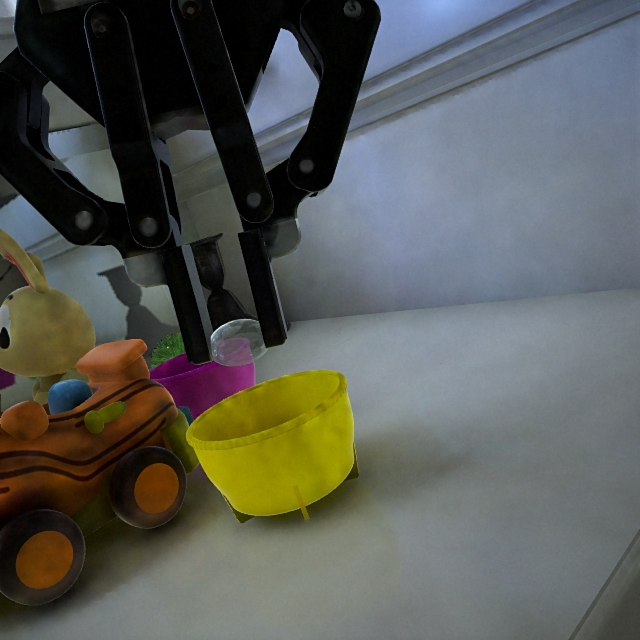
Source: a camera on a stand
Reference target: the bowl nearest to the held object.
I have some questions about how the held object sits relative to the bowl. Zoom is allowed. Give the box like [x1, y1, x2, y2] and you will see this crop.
[90, 230, 390, 530]
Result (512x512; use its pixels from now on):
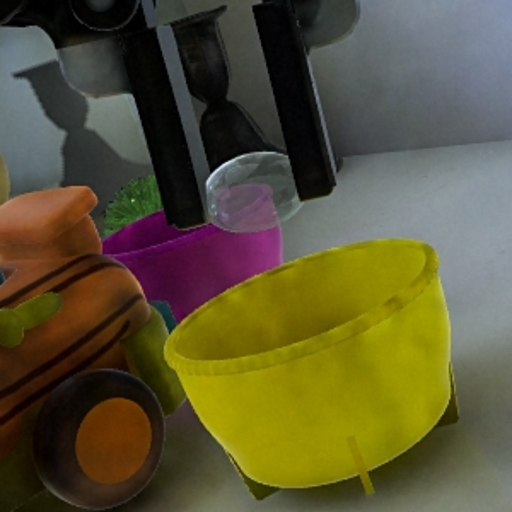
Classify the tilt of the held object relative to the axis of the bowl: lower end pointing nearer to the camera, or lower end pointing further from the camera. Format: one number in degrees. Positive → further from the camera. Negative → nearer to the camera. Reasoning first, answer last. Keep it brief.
If it were straight, the held object would be seen about 79° from end-on
It's seen about 52° from end-on
Its back end leans 79 - 52 = 27° nearer to the camera, so its lower end points further from the camera
Final answer: 27
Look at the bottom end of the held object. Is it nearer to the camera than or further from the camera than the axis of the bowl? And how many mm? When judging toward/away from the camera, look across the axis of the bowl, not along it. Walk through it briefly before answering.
Lower end at (258, 201), bowl at (299, 295)
Gap along the axis ≈ 23.0 mm
Pushed straight in, it lands at (297, 307)
Its miss has a component of 10.6 px nearer to the camera
Scale that way ≈ 1.43 px/mm
Offset = 10.6 / 1.43 = 7.4 mm
Final answer: 7.4 mm nearer
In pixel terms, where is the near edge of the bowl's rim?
(314, 335)
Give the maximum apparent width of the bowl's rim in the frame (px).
267
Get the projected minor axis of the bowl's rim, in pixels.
76
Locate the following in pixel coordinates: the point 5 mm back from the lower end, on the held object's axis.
(251, 181)
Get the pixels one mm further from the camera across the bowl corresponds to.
1.4
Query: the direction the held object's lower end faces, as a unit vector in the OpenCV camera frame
[0.18, 0.78, 0.60]
